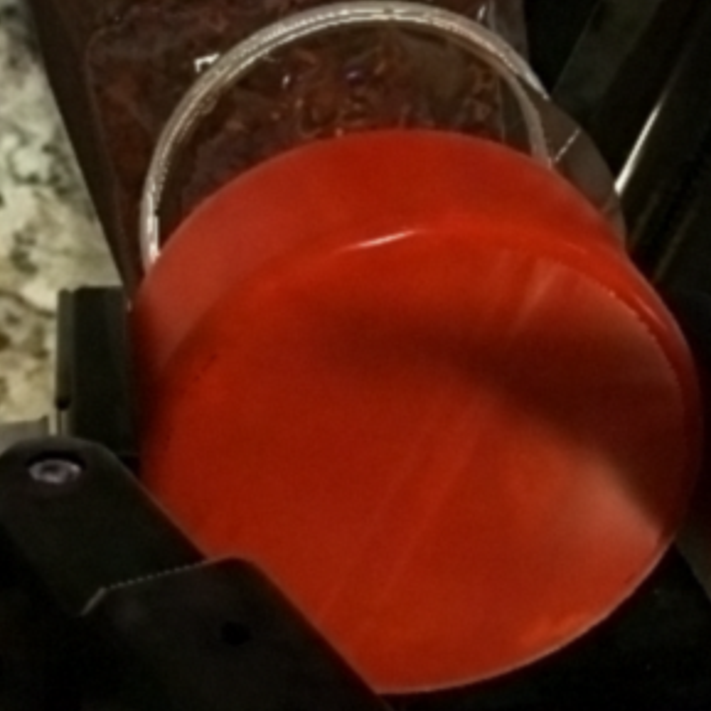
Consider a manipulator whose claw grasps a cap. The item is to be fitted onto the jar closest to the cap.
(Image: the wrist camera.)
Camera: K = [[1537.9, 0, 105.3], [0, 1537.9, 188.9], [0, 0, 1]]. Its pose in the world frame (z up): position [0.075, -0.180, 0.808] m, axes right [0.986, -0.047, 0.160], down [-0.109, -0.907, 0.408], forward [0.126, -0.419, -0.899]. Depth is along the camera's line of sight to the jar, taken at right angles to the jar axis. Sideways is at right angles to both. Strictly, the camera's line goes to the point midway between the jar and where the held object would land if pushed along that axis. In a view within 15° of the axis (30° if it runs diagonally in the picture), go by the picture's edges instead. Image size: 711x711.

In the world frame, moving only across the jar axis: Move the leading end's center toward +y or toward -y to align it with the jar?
+y
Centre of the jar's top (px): (413,289)
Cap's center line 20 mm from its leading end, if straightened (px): (442,468)
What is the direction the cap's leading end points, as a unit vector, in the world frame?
[0.13, -0.01, -0.99]
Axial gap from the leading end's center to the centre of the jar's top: 6.3 mm
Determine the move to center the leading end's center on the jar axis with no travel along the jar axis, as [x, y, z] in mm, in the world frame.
[6.1, 5.0, 0.0]
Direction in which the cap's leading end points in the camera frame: [-0.03, -0.41, 0.91]
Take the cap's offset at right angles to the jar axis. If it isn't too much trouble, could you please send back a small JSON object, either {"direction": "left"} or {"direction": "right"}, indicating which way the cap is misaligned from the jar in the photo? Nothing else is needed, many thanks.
{"direction": "left"}
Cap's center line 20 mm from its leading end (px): (417,469)
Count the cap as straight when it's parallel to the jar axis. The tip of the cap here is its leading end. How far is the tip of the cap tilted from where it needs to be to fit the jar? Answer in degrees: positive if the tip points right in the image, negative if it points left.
+6°
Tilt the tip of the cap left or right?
Left
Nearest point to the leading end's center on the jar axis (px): (433,316)
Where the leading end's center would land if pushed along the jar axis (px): (359,334)
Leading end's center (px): (377,363)
